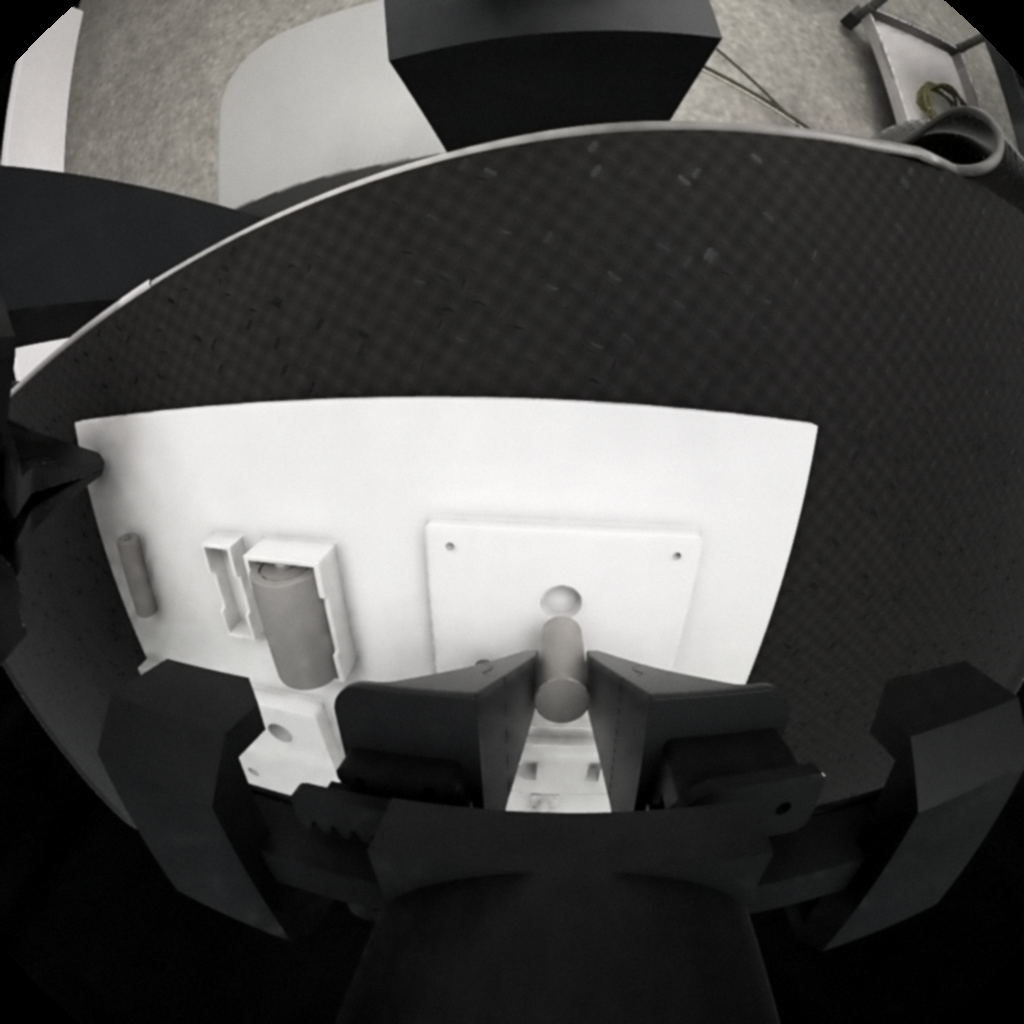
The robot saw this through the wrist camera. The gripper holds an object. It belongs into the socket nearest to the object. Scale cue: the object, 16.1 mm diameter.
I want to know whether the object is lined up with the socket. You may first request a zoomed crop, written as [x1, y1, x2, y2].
[480, 550, 760, 830]
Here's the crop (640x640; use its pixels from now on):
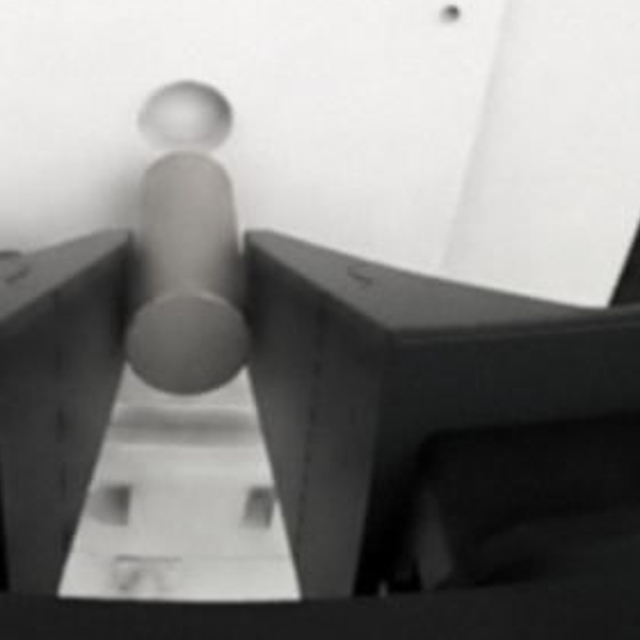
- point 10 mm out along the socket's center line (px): (186, 153)
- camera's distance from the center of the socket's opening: 19.2 cm
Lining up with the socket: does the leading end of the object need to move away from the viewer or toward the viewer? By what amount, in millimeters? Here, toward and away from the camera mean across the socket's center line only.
toward, 3.3 mm
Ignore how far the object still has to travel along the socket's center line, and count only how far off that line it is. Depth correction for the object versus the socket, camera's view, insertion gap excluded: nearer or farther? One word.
nearer
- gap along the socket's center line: 17.1 mm
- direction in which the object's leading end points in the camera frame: [0.09, -0.15, 0.98]
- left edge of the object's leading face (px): (138, 195)
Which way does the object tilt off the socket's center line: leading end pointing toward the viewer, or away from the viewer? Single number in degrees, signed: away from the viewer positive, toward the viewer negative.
14
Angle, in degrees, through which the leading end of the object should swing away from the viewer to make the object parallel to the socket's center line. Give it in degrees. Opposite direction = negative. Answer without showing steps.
-14
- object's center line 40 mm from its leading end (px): (187, 311)
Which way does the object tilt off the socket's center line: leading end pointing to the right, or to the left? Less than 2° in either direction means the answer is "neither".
neither
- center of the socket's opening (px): (185, 121)
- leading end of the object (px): (185, 193)
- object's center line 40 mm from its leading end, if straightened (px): (189, 365)
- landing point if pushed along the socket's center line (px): (183, 137)
